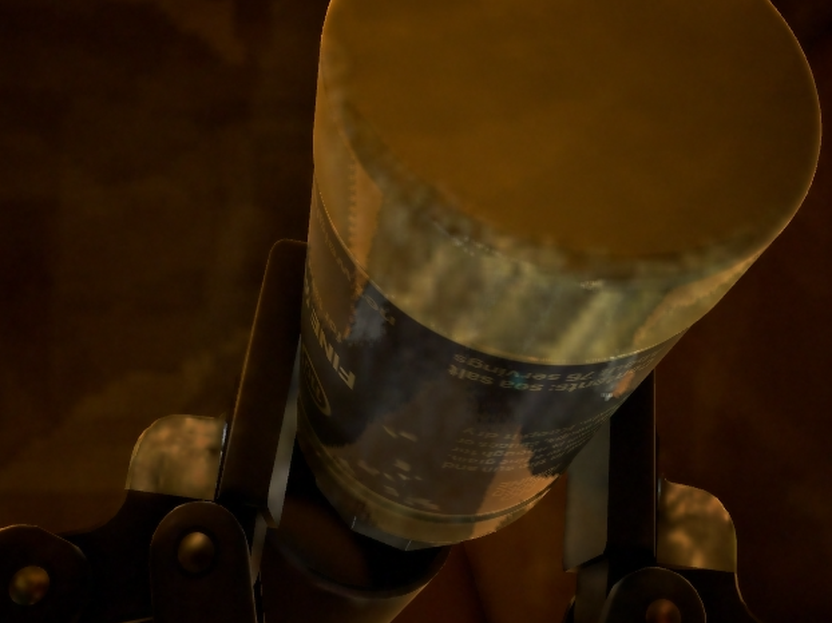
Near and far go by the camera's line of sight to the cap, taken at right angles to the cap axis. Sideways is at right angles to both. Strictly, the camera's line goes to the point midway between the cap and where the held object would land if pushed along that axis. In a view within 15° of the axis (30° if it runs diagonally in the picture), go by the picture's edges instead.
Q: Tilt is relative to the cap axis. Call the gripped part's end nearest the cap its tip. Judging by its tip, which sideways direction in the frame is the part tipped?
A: Right

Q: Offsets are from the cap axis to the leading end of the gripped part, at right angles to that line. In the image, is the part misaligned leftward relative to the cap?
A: No

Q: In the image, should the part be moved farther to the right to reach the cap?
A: No

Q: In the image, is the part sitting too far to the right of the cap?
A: Yes

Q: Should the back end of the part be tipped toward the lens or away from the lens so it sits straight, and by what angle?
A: Away from the lens, 24°

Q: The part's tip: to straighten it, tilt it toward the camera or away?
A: Toward, by 24°.

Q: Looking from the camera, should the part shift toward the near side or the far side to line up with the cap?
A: Near side
